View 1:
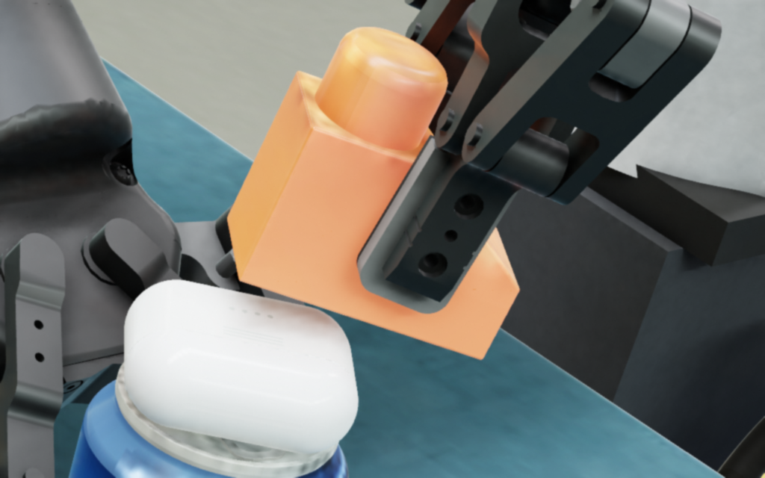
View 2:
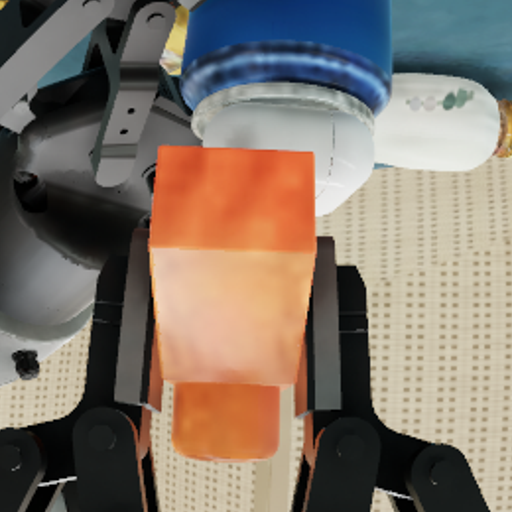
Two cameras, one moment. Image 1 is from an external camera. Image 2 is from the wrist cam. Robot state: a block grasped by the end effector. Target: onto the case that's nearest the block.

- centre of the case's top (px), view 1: (252, 325)
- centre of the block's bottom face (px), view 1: (353, 289)
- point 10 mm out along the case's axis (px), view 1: (263, 287)
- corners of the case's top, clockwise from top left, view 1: (162, 271), (335, 307), (345, 381), (164, 343)
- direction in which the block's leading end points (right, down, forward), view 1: [-0.42, 0.82, 0.39]
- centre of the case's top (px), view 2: (280, 201)
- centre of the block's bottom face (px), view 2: (235, 206)
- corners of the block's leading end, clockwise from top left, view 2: (158, 143), (315, 150), (285, 246), (183, 242)
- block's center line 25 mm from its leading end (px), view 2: (231, 311)
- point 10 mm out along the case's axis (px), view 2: (279, 237)
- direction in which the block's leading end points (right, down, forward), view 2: [0.02, -0.92, 0.38]
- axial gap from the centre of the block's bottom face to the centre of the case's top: 7.2 mm
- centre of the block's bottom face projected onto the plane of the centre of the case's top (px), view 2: (237, 176)
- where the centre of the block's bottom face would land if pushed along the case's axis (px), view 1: (345, 316)
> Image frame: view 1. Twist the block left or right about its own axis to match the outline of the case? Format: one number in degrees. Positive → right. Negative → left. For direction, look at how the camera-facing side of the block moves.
-3.7
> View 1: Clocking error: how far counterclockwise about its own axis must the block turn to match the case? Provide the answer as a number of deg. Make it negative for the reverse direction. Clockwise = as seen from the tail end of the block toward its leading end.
-3.7
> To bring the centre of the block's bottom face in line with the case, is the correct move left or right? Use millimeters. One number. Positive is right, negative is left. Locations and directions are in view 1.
-19.6
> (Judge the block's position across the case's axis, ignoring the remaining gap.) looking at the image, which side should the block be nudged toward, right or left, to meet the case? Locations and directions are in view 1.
left
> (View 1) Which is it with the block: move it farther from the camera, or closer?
Move it closer to the camera, 18.0 mm.
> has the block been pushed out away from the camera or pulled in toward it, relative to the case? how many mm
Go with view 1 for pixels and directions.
pushed out away from the camera, 18.0 mm
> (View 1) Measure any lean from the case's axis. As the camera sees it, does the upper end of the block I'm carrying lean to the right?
Yes
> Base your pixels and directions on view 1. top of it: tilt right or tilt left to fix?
left
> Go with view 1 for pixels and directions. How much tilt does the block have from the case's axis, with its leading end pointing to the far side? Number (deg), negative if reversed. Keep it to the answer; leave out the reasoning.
-1.3
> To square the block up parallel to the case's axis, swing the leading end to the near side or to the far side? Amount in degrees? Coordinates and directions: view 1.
1.3 deg to the far side
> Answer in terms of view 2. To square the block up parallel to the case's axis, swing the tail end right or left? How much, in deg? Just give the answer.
1.2 deg left
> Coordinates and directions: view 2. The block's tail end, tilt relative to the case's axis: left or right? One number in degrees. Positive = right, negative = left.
1.2
